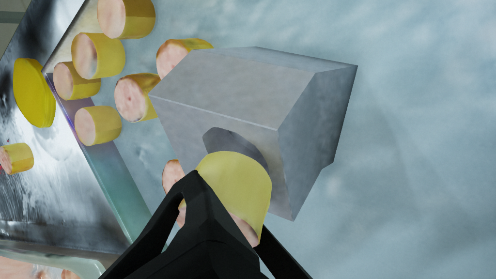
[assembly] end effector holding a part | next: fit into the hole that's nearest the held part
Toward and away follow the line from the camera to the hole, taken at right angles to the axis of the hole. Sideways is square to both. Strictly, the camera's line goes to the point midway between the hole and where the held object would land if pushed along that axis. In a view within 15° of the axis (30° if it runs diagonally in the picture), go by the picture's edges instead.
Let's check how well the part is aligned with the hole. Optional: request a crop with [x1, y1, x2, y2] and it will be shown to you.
[160, 90, 330, 260]
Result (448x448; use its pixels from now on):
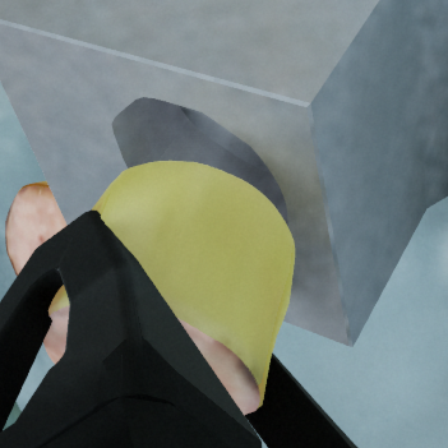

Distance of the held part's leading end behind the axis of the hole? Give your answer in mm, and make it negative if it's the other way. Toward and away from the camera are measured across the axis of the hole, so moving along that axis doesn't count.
-6.5

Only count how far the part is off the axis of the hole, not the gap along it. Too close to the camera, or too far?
Too close.

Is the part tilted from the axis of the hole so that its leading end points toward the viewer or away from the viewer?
away

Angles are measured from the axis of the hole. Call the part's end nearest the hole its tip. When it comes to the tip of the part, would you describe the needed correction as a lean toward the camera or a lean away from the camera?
Toward

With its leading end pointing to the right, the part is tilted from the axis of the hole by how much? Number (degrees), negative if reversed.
-12

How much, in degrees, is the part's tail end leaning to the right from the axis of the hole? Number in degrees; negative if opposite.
12

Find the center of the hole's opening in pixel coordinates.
(200, 175)

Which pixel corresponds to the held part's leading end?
(203, 216)

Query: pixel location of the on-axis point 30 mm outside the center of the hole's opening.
(115, 296)

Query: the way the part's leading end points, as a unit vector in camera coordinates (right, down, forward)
[0.26, -0.72, 0.65]

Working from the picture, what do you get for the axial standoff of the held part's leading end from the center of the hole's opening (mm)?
10.4 mm

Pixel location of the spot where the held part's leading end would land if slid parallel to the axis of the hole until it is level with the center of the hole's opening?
(231, 176)
